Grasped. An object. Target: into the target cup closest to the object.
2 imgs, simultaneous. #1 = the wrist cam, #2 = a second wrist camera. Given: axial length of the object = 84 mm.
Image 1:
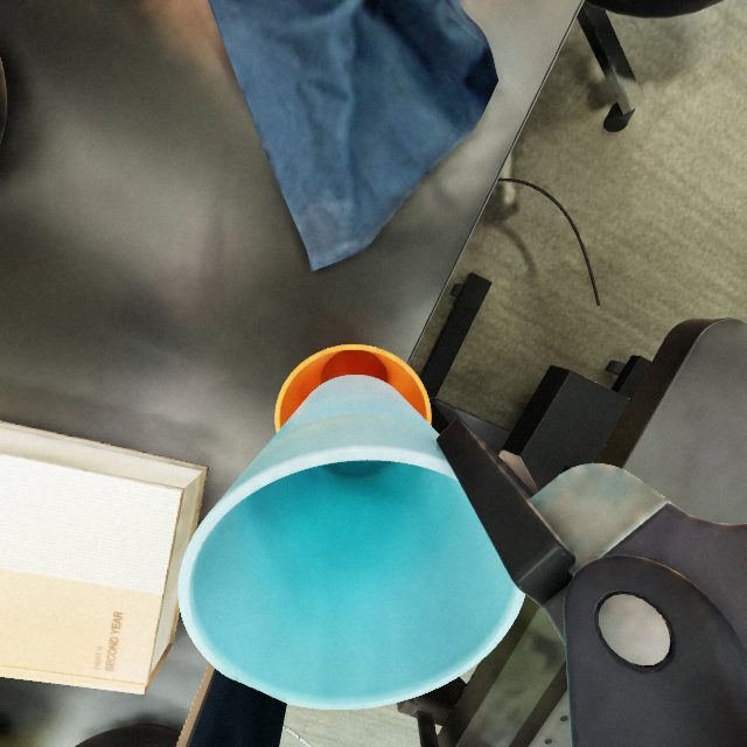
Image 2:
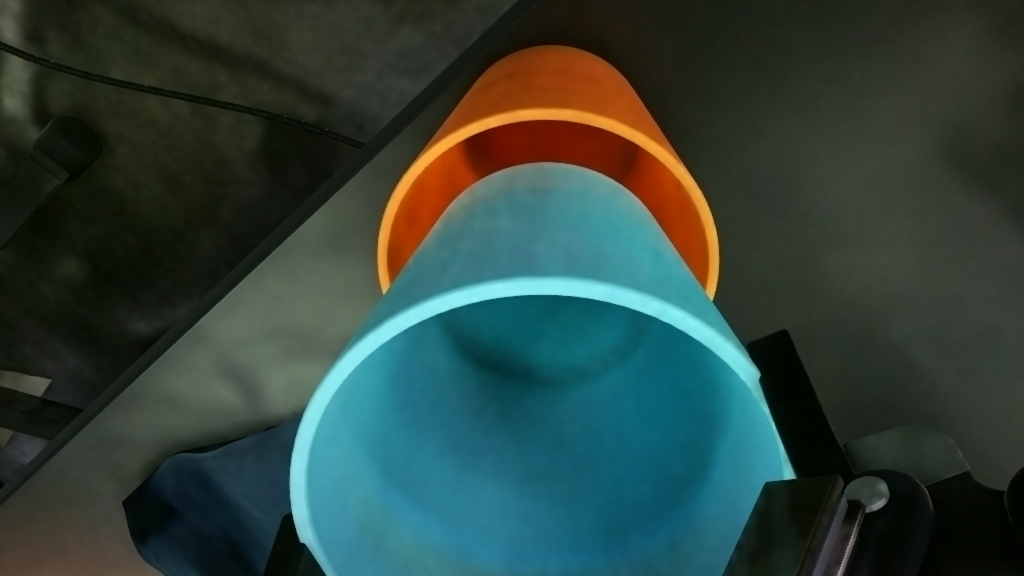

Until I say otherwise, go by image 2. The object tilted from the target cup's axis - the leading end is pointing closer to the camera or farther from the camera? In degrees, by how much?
Farther, 5 degrees
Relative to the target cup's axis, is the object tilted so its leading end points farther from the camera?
Yes
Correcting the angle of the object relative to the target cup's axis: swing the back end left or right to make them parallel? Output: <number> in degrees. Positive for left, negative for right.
1
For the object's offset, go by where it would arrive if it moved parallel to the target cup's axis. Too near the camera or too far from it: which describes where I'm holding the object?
Too near the camera.
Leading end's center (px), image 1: [355, 427]
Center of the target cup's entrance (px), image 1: [354, 422]
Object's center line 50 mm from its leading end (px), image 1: [357, 497]
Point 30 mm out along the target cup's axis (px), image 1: [353, 450]
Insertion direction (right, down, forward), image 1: [-0.06, -0.22, 0.97]
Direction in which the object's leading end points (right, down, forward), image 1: [-0.08, -0.30, 0.95]
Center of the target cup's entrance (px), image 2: [547, 270]
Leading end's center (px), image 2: [546, 276]
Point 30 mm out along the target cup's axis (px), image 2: [544, 342]
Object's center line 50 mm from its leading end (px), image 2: [544, 393]
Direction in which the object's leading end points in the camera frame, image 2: [0.04, -0.44, 0.90]
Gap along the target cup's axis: 4.4 mm
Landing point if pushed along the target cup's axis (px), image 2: [546, 266]
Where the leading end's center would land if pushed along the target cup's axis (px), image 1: [355, 424]
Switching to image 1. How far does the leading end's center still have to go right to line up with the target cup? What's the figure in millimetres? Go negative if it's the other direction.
-0.4
